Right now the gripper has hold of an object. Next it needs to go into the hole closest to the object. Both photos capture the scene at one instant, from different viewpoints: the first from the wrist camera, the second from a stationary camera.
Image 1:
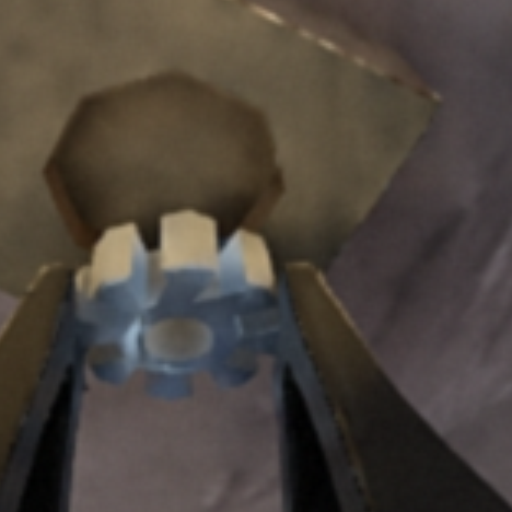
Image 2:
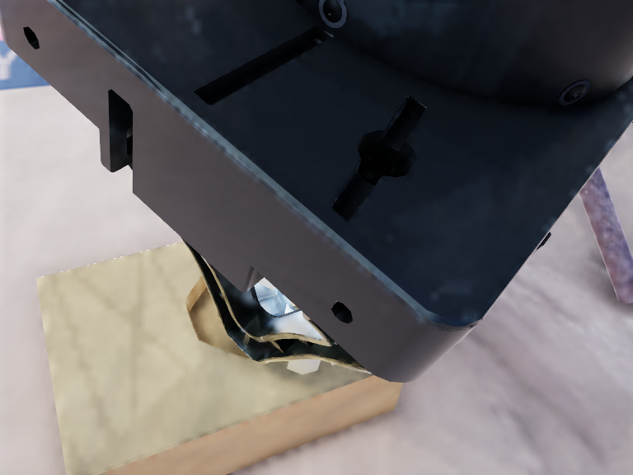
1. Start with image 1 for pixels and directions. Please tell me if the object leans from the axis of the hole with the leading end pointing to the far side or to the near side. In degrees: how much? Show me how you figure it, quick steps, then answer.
If it were straight, the object would be seen about 39° from end-on
It's seen about 46° from end-on
Its back end leans 46 - 39 = 7° to the far side, so its leading end points to the near side
Answer: Near side, 7°
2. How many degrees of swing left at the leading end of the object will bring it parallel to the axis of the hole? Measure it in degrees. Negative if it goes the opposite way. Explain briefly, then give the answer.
Leading end at [177, 285]
10 mm back along its center line: [178, 331]
If it were straight, that would be at [178, 326]
The difference has a component of 0.2 px right
At about 6.77 px/mm, that's 0.2 / 6.77 = 0.0 mm
Its back end leans asin(0.0 / 10) = 0° that way
Answer: 0
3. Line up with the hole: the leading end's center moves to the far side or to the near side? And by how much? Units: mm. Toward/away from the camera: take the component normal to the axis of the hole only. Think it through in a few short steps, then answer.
Image 1: leading end at [177, 285], hole at [164, 183]
Image 2: leading end at [301, 321], hole at [250, 302]
Let g be the gap along the axis, d the offset away from image 1's camera, and s the offset to the right in image 1
s ≈ 1.8 mm
In image 1 it looks 16.8 mm out along the axis: 0.51 g + 0.86 d - 0.01 s = 16.8
In image 2 it looks -5.5 mm out along the axis: 0.62 g - 0.53 d + 0.57 s = -5.5
Solving: g = 4.1 mm, d = 17.1 mm
Answer: Near side, 17.1 mm
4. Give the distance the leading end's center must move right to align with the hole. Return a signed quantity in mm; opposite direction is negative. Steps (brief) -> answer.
Leading end at [177, 285], hole at [164, 183]
Gap along the axis ≈ 4.1 mm
Pushed straight in, it lands at [177, 269]
Its miss has a component of 11.4 px right
Scale that way ≈ 6.29 px/mm
Offset = 11.4 / 6.29 = 1.8 mm
Answer: -1.8
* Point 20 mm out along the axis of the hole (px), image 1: [164, 261]
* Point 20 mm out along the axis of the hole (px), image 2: [250, 254]
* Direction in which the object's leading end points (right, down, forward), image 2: [-0.15, 0.65, 0.75]
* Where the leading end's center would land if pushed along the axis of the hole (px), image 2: [301, 330]
